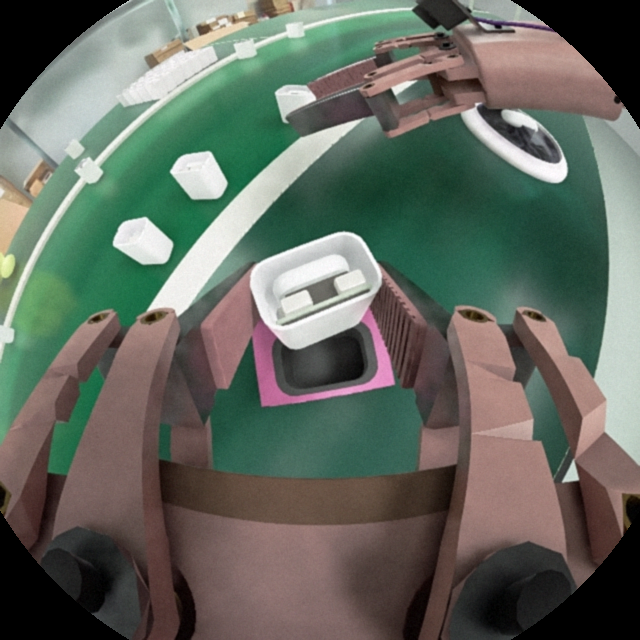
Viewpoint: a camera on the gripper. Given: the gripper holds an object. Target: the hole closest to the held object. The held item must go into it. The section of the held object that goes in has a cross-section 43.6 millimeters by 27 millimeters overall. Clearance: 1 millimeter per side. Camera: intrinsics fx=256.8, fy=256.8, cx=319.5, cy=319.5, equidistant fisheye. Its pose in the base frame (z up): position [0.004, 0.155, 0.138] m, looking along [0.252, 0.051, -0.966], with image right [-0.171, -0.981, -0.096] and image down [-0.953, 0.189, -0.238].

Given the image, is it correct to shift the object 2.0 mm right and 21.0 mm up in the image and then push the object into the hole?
No. That move goes the wrong way. Tilt the object's tail end 5° left, pivoting on its leading end. Roll it 13° clockwise, as seen from its tail end. Shift the object 2.0 mm right and 21.0 mm down in the image. Then guide it straight in.
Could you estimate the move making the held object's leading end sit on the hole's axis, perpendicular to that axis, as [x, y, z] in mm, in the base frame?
[-21.0, 1.6, 0.0]
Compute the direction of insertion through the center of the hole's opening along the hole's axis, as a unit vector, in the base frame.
[0.00, 0.00, -1.00]
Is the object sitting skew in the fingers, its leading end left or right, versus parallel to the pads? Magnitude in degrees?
0°
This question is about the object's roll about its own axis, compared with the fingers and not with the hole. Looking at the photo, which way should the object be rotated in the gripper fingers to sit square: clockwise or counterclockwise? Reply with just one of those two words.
clockwise
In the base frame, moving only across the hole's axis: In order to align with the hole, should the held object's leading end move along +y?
Yes
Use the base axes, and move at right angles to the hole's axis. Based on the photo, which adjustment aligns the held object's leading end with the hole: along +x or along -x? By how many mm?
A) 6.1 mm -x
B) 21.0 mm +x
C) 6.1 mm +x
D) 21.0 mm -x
D
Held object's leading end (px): (317, 314)
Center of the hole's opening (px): (323, 358)
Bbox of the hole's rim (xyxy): [281, 327, 368, 388]
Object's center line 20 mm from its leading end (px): (317, 301)
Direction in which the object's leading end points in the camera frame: [0.01, 0.26, 0.96]
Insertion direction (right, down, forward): [0.10, 0.24, 0.97]
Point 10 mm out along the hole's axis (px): (322, 356)
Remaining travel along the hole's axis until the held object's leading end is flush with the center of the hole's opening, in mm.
Can't tell exactly from nearly end-on: about 8 to 22 mm. A look from the side would settle it.
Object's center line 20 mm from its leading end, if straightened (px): (313, 302)
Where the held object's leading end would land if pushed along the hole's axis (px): (320, 320)
